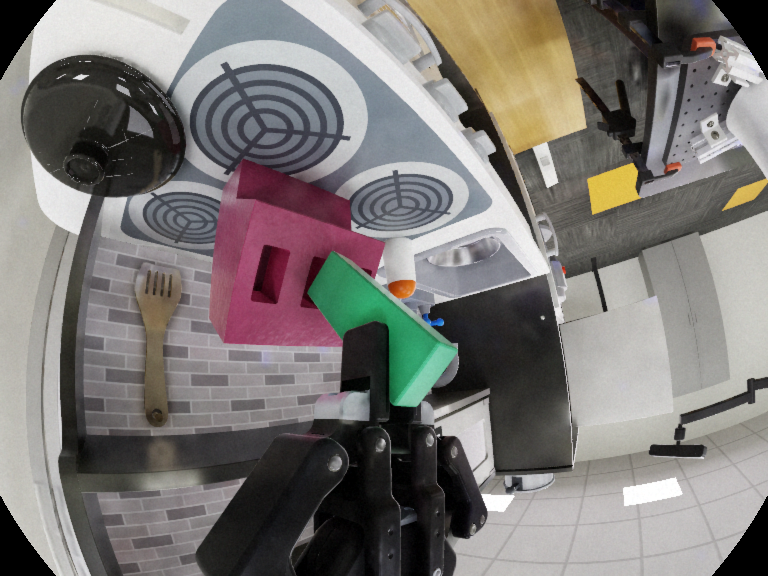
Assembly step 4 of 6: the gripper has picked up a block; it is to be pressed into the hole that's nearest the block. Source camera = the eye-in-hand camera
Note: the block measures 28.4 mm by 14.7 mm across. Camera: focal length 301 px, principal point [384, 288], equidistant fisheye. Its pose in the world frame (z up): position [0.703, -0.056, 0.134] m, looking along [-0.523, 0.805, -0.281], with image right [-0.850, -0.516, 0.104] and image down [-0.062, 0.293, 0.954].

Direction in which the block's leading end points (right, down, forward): [-0.52, -0.43, 0.73]

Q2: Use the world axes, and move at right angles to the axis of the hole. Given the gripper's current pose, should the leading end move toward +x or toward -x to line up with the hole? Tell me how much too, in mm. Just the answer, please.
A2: +x, 3.8 mm

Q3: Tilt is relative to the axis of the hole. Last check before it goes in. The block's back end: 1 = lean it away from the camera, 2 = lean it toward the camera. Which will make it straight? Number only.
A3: 1

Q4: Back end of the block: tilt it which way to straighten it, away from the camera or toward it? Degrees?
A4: Away from the camera, 4.5°

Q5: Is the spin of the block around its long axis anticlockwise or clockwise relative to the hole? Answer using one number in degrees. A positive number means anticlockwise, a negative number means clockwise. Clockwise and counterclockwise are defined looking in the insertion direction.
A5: -10.6

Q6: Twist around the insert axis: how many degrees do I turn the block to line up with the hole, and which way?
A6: 10.6°, counterclockwise
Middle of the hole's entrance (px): [317, 283]

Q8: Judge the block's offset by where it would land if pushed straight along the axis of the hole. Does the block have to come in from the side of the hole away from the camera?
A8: Yes

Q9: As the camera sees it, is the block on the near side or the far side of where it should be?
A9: the far side
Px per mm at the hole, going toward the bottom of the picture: 1.7

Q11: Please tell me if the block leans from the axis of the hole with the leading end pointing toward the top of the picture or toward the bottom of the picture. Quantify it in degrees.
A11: Up, 12.7 degrees
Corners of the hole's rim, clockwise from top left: [313, 255], [335, 261], [322, 309], [299, 307]

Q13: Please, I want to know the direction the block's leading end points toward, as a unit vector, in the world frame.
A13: [0.09, 0.73, -0.67]
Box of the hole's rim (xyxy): [299, 255, 335, 309]
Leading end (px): [328, 275]

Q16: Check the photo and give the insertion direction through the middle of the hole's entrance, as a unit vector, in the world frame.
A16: [0.24, 0.82, -0.52]
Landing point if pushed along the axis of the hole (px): [325, 274]

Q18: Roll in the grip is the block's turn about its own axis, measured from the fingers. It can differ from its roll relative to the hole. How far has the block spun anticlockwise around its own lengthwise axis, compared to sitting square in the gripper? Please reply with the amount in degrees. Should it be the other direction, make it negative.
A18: -1.1
